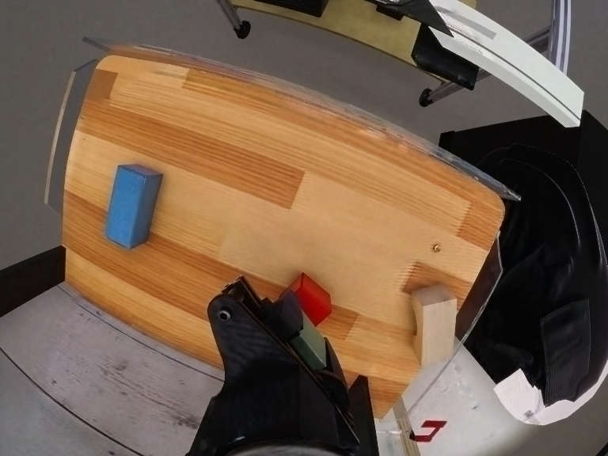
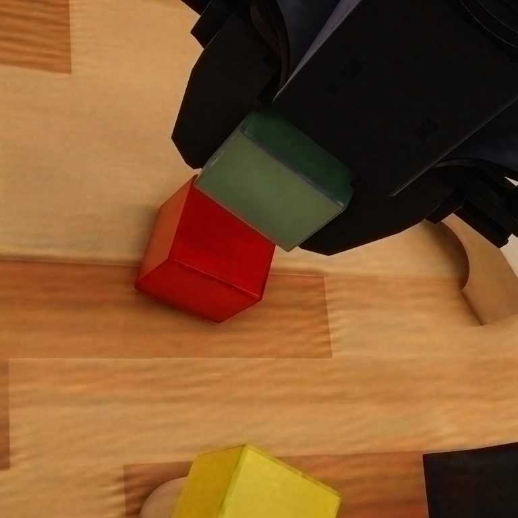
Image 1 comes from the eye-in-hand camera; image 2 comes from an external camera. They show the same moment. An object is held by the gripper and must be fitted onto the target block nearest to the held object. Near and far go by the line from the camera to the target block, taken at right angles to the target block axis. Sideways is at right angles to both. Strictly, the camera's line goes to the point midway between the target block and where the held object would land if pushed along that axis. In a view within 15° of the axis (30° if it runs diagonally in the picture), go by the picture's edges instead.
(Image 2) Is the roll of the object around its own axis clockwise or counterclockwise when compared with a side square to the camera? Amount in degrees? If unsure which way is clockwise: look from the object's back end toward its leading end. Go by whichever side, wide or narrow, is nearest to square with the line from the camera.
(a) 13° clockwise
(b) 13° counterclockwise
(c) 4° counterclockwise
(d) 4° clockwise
b
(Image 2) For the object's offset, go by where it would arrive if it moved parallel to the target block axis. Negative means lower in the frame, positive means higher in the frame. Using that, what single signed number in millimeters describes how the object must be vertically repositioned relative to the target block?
-6.9 mm
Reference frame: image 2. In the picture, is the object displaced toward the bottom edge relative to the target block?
No
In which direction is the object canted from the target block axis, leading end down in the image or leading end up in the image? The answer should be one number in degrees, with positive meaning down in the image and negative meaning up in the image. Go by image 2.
3
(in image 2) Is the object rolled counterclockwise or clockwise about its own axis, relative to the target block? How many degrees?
Clockwise, 14°
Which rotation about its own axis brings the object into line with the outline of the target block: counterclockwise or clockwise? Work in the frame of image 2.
Counterclockwise
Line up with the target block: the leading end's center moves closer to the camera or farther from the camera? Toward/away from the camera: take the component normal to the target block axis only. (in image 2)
Farther
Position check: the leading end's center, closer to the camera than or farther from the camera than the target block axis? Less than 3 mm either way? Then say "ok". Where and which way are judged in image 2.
Closer
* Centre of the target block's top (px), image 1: x=303, y=313
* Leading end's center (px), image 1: x=291, y=334
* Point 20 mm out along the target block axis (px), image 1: x=302, y=327
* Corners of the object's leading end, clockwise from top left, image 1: x=257, y=327, x=297, y=303, x=325, y=340, x=286, y=361
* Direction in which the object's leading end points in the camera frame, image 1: [0.03, -0.15, 0.99]
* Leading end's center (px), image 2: x=264, y=177
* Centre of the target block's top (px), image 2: x=229, y=236
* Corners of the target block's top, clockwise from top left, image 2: x=196, y=170, x=285, y=213, x=263, y=302, x=168, y=261
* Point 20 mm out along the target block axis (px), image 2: x=261, y=213
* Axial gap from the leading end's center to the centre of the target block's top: 36.5 mm
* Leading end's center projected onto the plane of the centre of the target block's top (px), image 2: x=205, y=223
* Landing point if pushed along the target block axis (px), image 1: x=295, y=306
